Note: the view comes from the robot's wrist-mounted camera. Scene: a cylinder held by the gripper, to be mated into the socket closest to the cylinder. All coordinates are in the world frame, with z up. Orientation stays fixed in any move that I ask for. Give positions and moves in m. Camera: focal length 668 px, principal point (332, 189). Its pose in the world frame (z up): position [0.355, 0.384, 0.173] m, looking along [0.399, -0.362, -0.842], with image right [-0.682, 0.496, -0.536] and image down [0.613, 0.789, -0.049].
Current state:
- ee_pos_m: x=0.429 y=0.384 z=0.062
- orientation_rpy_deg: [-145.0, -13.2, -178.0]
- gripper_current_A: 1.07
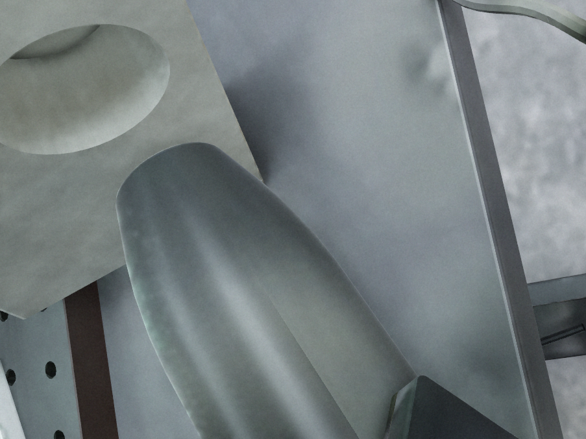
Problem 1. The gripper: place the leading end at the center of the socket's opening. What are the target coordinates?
x=0.428 y=0.364 z=0.076
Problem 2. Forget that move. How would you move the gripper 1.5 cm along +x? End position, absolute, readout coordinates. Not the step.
x=0.444 y=0.384 z=0.062
